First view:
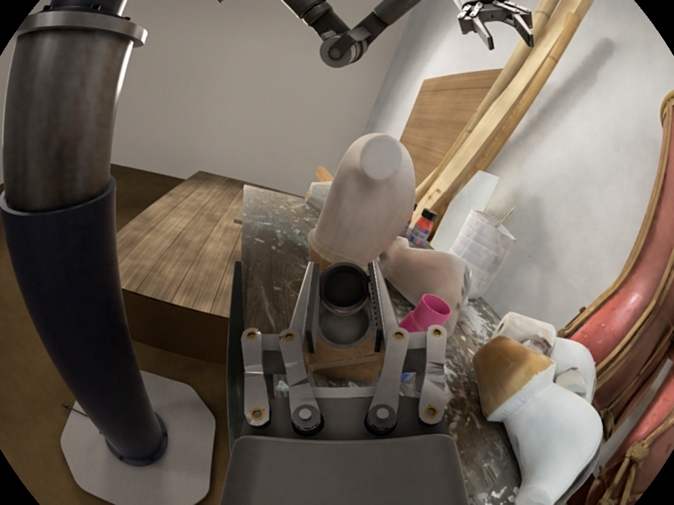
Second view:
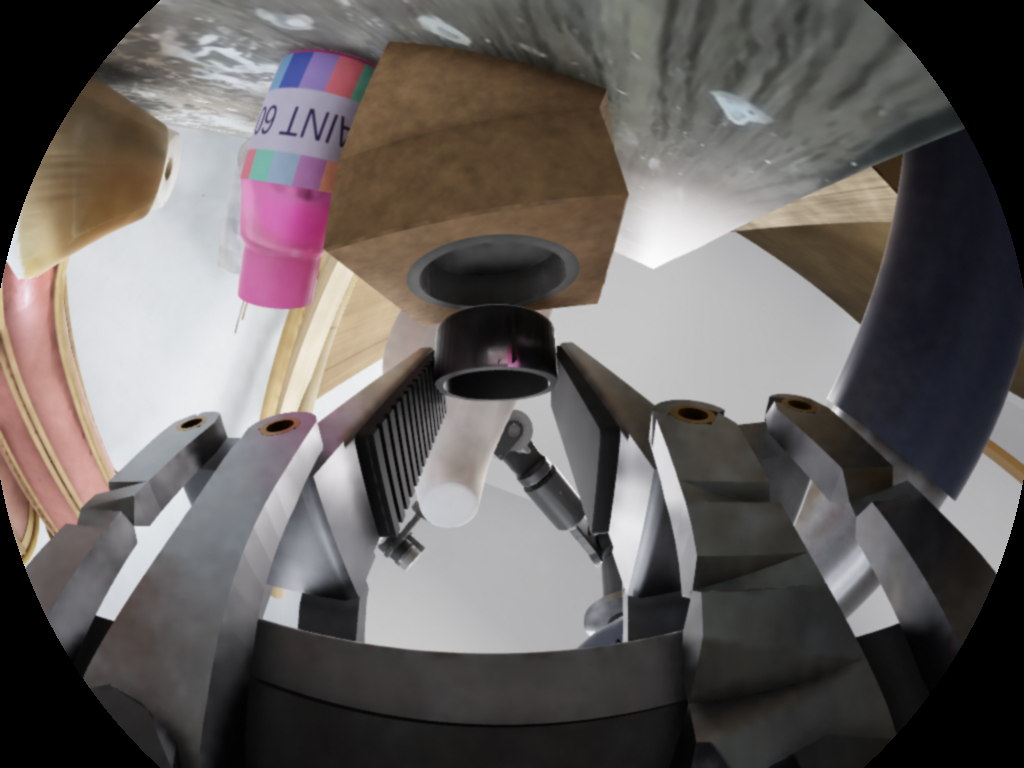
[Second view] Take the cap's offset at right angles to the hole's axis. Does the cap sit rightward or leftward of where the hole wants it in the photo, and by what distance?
Leftward, 0.7 mm

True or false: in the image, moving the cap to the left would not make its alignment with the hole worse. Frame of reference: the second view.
False

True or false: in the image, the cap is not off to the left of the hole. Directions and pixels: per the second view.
False

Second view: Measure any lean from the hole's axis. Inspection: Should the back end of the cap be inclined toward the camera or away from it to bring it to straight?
The back end should be inclined 8° away from the camera.

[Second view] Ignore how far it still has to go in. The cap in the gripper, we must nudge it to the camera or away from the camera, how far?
To the camera, 18.7 mm.

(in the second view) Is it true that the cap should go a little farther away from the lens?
No

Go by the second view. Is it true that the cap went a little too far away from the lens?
Yes

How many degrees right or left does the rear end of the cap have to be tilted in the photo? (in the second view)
3° right.
